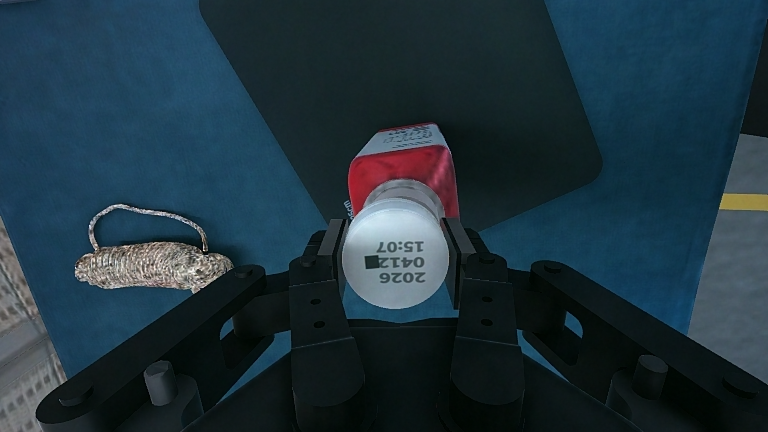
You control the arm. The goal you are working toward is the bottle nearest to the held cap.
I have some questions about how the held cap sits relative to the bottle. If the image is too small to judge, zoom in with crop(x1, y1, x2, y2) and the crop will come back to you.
crop(300, 160, 470, 330)
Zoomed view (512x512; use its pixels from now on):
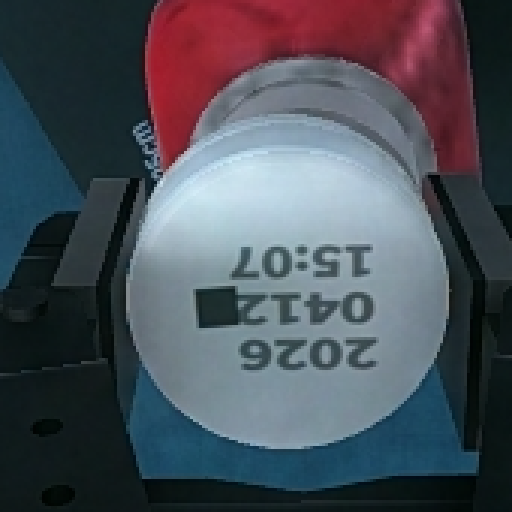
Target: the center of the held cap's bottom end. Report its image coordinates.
(284, 259)
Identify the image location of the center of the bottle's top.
(305, 220)
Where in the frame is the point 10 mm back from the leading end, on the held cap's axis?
(286, 285)
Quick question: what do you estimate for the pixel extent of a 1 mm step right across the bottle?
6.9
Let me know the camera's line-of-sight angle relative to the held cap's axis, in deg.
19°
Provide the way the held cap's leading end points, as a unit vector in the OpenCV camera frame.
[0.00, -0.26, 0.97]
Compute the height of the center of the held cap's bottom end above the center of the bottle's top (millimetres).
12.2 mm
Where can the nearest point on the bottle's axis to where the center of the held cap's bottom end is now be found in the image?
(300, 254)
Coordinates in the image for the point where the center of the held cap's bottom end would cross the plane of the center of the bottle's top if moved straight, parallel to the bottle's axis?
(290, 225)
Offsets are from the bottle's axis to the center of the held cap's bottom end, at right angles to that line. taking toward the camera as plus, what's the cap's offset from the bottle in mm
-1.1 mm
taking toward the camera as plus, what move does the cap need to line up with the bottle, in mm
+1.1 mm
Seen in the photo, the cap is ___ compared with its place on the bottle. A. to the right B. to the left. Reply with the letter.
B
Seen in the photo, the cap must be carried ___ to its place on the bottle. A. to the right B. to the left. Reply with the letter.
A
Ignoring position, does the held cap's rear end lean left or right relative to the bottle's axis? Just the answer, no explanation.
right
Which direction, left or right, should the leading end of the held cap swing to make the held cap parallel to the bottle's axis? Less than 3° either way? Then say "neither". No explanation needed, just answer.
right
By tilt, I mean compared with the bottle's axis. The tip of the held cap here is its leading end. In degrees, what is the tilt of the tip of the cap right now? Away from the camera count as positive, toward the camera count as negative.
+5°
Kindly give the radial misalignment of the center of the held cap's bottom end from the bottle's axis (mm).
2.3 mm
